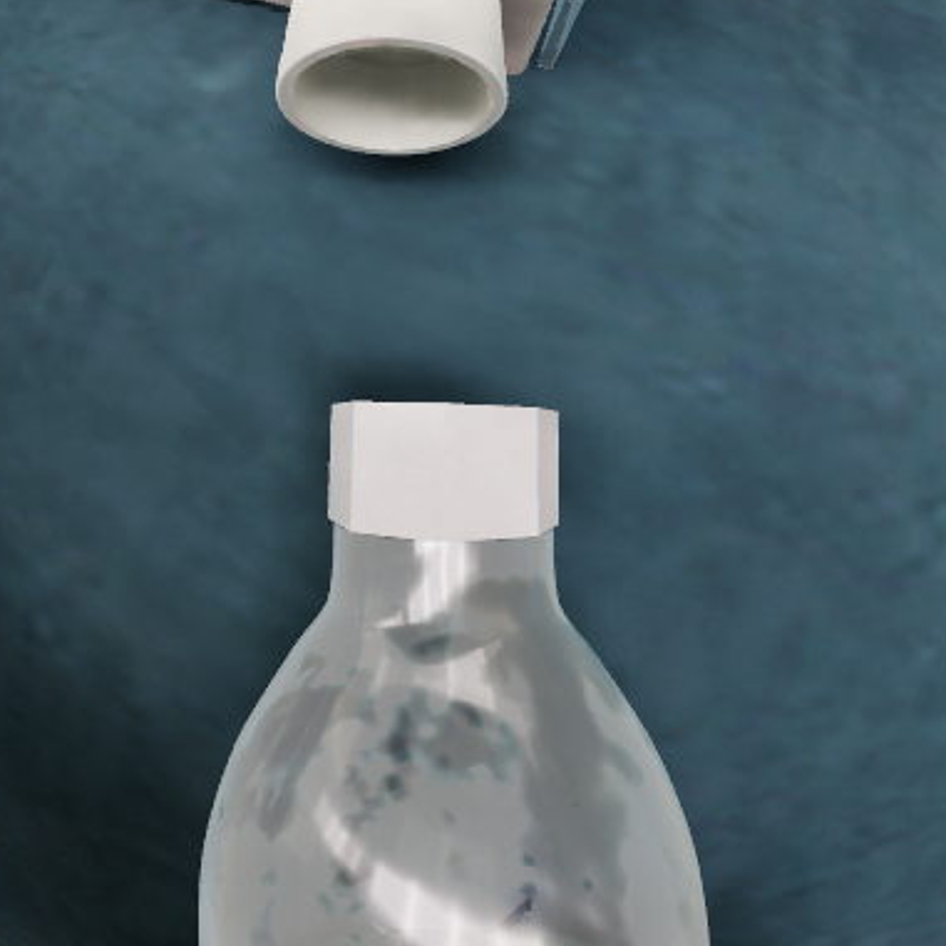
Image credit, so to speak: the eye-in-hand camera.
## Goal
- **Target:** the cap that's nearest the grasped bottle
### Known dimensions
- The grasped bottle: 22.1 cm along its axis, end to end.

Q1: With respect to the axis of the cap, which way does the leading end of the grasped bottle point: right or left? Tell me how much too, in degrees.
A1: right, 3°
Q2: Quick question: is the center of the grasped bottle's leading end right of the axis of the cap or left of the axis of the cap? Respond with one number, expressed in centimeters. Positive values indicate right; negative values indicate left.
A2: 0.68
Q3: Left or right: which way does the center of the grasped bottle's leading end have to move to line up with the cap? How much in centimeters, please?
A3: left, 0.68 cm
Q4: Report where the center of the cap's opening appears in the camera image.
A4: (391, 105)
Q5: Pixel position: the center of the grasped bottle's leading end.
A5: (445, 409)
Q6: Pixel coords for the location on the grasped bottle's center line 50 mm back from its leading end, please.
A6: (446, 790)
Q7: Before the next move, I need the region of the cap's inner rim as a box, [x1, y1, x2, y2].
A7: [290, 46, 492, 149]
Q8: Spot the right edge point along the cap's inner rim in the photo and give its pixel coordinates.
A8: (492, 107)
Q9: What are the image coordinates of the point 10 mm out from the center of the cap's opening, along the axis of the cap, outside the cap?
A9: (388, 171)
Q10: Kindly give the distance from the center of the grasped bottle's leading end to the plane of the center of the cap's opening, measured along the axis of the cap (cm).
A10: 4.05 cm
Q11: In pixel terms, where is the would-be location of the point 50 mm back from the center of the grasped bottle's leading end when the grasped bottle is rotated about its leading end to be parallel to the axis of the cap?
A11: (470, 791)
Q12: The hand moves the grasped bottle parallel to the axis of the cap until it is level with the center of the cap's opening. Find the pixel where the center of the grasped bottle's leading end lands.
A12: (440, 105)
